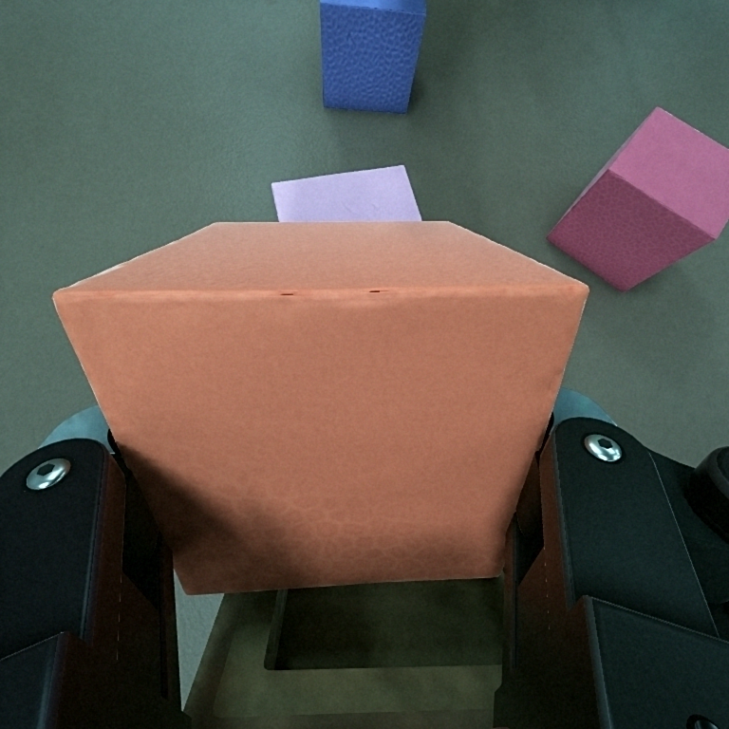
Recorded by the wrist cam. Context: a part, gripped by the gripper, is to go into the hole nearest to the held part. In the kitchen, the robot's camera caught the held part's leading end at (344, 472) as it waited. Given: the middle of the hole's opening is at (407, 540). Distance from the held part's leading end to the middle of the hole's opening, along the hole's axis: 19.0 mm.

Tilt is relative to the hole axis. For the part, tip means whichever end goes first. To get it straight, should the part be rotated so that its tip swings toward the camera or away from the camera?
Toward the camera
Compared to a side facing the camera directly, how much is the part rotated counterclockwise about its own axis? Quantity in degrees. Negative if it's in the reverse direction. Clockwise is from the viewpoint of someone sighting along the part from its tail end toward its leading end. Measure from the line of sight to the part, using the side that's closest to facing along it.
-1
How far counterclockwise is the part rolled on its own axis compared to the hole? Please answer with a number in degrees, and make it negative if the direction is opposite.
1
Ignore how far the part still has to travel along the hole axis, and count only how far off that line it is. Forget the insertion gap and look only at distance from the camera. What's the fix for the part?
Move it toward the camera.
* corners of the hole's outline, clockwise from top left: (301, 471), (480, 473), (596, 662), (262, 670)
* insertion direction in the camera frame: [-0.05, 0.95, 0.29]
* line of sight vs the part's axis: 44°
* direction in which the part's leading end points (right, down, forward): [0.00, 0.87, 0.49]
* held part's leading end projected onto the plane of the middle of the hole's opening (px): (342, 530)
